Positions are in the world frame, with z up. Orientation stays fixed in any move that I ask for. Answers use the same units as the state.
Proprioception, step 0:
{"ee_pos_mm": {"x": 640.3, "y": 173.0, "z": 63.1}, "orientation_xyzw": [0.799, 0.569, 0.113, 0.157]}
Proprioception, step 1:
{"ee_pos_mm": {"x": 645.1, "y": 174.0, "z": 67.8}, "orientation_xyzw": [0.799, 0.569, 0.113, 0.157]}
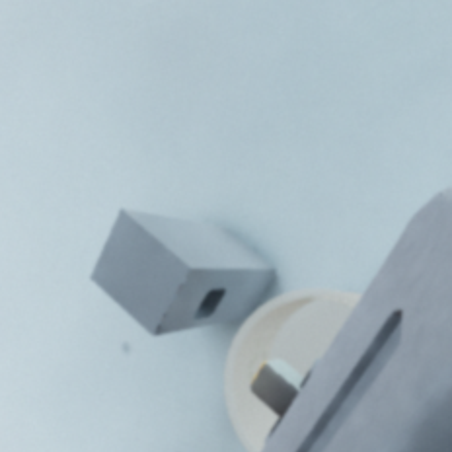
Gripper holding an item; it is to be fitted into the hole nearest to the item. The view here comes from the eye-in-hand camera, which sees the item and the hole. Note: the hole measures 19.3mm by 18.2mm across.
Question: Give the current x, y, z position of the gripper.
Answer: {"x": 645.1, "y": 174.0, "z": 67.8}

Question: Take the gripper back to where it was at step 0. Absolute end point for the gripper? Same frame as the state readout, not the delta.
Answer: {"x": 640.3, "y": 173.0, "z": 63.1}

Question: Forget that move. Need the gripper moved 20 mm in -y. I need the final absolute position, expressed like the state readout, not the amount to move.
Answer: {"x": 645.1, "y": 154.0, "z": 67.8}
